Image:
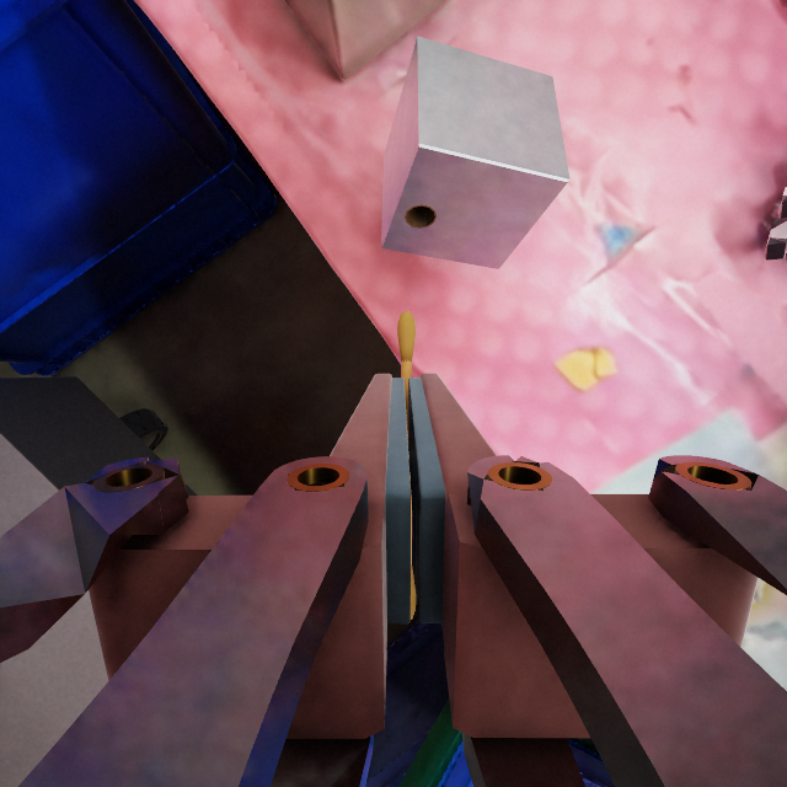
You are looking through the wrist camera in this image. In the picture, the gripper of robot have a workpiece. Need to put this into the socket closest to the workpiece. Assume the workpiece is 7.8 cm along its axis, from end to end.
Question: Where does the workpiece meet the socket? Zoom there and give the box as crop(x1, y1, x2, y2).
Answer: crop(210, 130, 570, 490)
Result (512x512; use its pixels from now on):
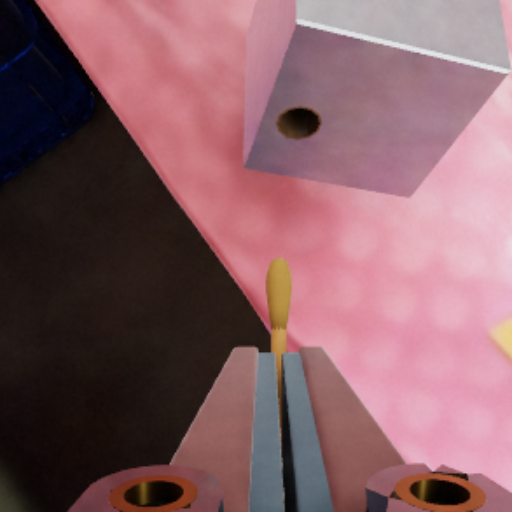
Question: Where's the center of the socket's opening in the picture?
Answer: [298, 123]
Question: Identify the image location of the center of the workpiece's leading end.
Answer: [278, 258]
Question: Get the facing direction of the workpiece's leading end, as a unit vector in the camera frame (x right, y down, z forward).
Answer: [0.00, -0.99, 0.11]
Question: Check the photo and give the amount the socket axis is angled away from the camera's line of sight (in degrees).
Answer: 48
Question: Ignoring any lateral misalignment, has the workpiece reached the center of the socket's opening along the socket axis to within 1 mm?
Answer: no
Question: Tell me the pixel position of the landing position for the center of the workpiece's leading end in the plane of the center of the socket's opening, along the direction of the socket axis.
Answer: [278, 113]
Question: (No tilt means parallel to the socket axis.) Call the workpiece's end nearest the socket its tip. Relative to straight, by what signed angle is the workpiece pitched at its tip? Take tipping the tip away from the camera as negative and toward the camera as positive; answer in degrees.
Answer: +14°
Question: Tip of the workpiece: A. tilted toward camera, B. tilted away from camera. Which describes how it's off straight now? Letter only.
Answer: A
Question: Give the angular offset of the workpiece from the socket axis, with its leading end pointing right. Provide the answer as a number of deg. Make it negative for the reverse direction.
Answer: 0
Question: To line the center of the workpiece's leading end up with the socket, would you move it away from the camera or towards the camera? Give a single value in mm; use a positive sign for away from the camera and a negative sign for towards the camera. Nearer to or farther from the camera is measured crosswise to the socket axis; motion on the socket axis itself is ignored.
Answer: +2.9
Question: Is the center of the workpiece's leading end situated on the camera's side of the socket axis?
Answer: yes
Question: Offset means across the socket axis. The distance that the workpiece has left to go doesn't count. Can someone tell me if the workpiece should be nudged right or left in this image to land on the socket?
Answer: It should be nudged right.
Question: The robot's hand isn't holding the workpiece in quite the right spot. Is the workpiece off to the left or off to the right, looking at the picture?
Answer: It's off to the left.
